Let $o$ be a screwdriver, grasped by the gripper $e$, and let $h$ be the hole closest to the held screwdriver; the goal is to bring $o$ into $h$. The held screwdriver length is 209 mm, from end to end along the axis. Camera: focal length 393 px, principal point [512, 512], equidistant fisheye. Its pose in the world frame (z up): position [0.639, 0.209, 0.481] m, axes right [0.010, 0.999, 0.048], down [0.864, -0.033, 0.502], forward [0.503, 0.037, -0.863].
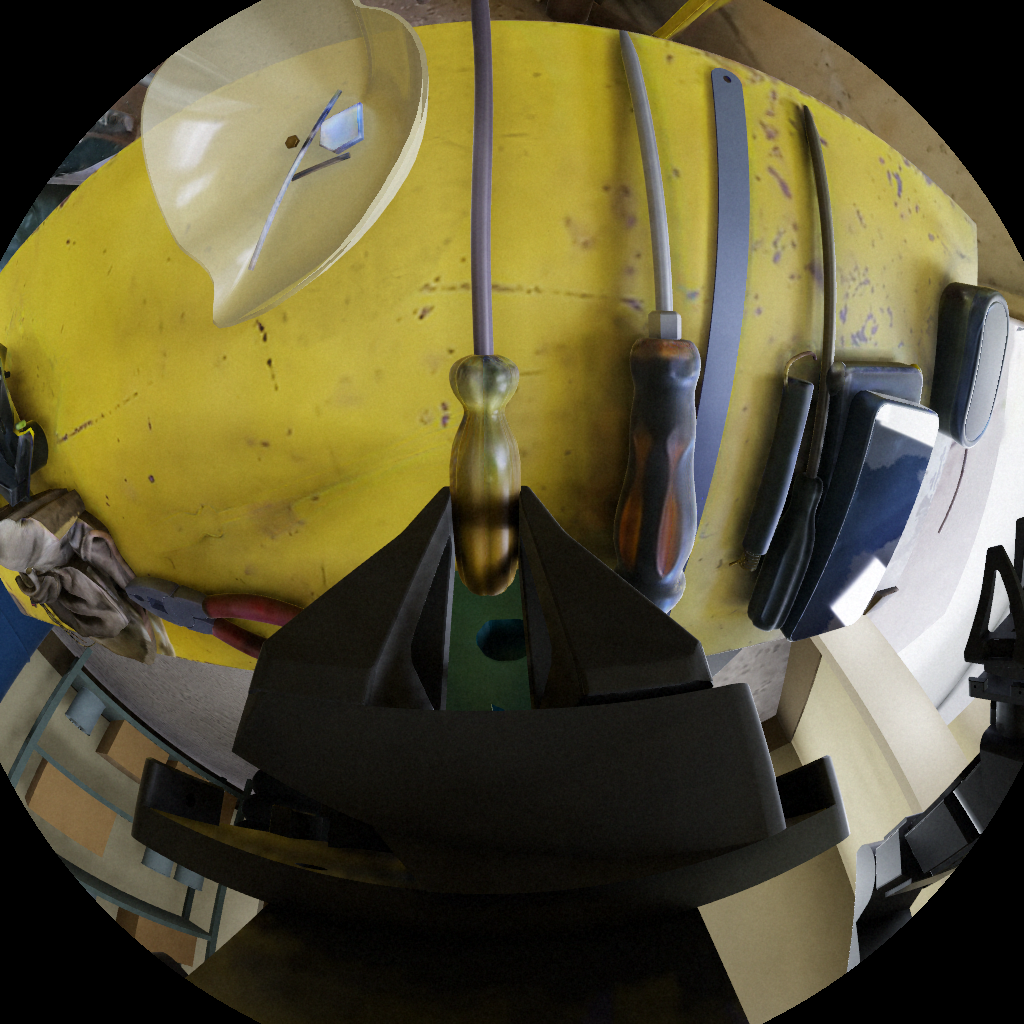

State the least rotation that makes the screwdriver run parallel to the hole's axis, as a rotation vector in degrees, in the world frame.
[0, 4, 0]
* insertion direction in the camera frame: [0.01, 0.86, 0.50]
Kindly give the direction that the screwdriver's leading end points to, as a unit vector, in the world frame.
[1.00, -0.01, 0.07]
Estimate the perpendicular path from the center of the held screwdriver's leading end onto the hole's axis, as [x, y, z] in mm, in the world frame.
[0.0, 5.4, -3.1]
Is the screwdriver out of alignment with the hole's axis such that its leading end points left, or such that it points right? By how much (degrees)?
0 deg
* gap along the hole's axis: 29.0 mm
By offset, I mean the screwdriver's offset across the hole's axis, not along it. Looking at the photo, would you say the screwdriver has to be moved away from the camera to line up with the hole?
Yes
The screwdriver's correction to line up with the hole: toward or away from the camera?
Away
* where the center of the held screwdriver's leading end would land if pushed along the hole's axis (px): [492, 644]
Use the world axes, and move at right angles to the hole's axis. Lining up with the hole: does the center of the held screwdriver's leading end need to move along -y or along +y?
+y
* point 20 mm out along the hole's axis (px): [505, 599]
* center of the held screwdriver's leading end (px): [488, 586]
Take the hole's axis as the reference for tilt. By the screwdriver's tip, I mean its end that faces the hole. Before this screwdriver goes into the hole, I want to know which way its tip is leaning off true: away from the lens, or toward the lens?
Toward the lens
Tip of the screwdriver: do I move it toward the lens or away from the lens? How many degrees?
Away from the lens, 4°
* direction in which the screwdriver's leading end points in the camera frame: [0.01, 0.90, 0.44]
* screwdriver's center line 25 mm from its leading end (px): [485, 518]
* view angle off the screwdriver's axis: 53 deg
